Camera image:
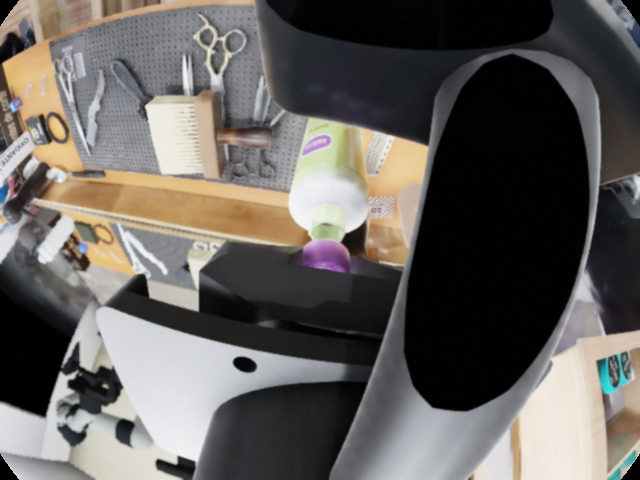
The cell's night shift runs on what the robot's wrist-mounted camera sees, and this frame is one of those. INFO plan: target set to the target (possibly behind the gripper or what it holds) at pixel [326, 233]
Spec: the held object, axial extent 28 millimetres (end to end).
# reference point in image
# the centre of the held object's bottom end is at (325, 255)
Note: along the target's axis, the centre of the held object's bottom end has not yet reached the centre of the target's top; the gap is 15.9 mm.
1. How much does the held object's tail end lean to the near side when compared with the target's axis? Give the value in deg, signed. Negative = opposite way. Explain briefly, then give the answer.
If it were straight, the held object would be seen about 54° from end-on
It's seen about 46° from end-on
Its tail end leans 54 - 46 = 8° to the near side, so its leading end points to the far side
So: +8
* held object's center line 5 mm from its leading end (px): (324, 262)
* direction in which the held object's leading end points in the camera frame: [0.06, -0.68, 0.73]
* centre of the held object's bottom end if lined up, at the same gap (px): (325, 255)
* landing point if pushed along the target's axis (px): (326, 234)
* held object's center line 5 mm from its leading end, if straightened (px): (324, 263)
